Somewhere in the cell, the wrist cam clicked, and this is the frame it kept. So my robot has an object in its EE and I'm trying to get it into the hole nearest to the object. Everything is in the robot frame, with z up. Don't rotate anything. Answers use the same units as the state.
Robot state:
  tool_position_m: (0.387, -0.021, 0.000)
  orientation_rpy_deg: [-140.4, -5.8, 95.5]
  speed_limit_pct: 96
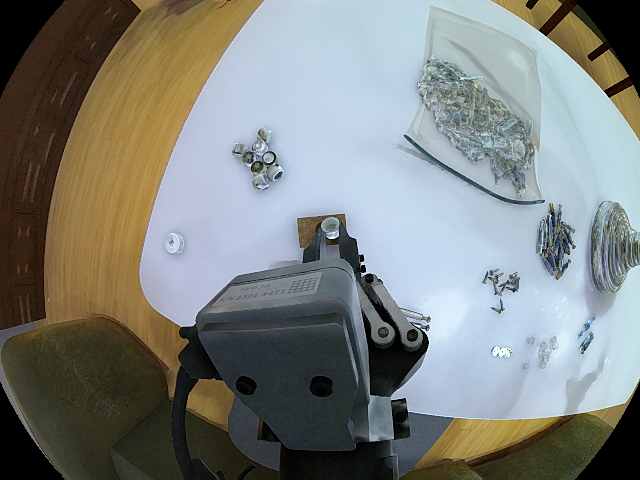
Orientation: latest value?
[-140.4, -5.8, 95.5]
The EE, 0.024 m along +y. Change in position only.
(0.000, 0.024, 0.000)
